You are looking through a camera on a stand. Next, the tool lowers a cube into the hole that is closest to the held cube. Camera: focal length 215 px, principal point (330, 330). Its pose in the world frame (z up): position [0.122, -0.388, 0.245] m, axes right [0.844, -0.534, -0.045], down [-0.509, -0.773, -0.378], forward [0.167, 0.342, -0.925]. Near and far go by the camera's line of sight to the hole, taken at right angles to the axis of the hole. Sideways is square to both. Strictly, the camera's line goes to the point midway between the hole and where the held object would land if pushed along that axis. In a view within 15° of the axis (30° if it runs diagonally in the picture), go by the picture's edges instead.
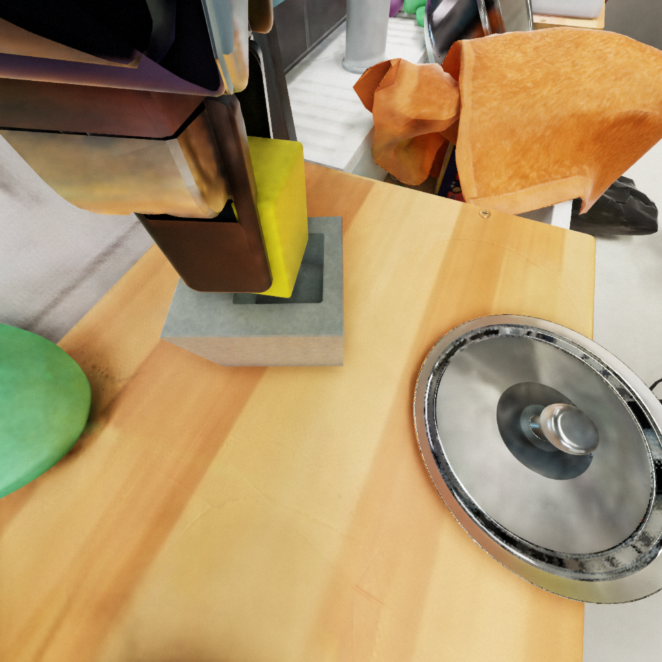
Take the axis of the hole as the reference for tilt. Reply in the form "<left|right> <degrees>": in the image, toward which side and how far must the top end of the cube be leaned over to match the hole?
left 8
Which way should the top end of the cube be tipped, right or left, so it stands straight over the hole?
It should be tipped left.
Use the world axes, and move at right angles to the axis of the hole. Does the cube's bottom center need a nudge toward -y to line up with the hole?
yes
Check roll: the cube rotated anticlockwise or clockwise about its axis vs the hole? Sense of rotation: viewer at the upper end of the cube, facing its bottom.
clockwise
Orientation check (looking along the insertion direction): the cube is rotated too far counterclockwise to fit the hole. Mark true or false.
False
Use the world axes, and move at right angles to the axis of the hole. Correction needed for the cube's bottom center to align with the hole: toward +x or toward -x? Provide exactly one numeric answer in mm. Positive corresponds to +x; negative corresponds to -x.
5.9
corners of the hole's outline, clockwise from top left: (246, 235), (324, 232), (322, 302), (231, 304)
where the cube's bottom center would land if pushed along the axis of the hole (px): (262, 268)
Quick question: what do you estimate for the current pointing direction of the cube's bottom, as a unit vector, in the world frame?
[-0.14, -0.07, -0.99]
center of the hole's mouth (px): (281, 266)
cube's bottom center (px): (259, 261)
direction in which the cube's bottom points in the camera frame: [-0.04, 0.50, 0.86]
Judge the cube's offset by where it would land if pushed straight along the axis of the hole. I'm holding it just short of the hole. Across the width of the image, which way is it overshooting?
To the left.
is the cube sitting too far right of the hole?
no
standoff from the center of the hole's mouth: 3.7 mm
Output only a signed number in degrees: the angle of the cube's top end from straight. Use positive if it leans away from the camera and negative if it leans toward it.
5
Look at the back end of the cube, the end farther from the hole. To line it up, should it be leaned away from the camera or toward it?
Toward it
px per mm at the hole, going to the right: 2.8
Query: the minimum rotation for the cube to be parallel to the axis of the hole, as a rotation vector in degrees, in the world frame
[4, -8, 0]
